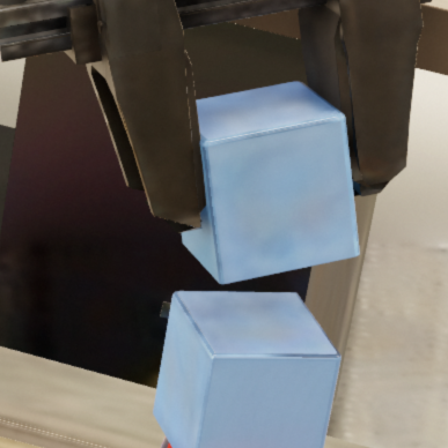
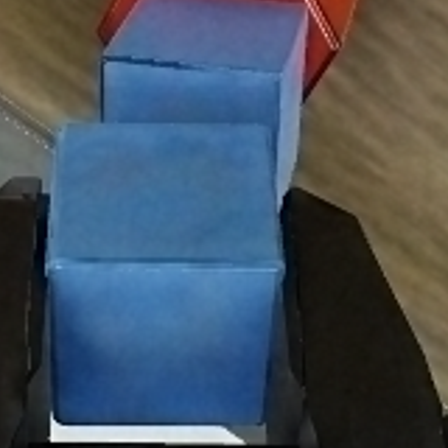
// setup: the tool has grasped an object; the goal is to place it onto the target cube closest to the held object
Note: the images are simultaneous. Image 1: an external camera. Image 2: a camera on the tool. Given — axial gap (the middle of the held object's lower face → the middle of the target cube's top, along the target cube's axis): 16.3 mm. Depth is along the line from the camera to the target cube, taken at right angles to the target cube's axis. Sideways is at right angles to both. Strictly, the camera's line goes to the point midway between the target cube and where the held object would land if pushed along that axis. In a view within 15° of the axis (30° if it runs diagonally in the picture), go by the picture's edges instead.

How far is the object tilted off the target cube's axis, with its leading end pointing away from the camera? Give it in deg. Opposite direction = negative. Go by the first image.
-3

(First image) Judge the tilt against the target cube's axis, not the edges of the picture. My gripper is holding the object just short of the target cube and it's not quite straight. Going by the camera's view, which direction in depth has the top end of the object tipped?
Away from the camera

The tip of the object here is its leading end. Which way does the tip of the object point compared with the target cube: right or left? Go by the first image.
Right

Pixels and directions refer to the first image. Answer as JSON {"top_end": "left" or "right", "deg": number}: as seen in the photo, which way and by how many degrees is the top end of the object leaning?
{"top_end": "left", "deg": 16}

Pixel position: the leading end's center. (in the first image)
(270, 248)

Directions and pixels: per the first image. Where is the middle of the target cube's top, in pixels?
(256, 322)

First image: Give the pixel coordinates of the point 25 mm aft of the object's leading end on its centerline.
(256, 130)

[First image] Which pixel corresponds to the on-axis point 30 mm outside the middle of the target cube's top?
(281, 187)

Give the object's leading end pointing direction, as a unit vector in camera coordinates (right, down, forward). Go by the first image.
[0.11, 0.94, 0.32]

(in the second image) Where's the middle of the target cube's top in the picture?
(186, 153)

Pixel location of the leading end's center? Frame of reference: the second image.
(161, 207)

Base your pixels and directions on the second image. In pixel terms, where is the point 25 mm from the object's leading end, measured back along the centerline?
(162, 327)

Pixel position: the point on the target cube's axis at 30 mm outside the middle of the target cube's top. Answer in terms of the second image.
(138, 253)

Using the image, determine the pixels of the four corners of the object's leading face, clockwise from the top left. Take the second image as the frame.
(55, 121), (270, 124), (256, 284), (61, 282)

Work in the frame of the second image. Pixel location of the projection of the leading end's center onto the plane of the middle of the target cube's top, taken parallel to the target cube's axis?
(185, 155)

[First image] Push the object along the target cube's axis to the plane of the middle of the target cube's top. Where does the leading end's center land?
(256, 321)
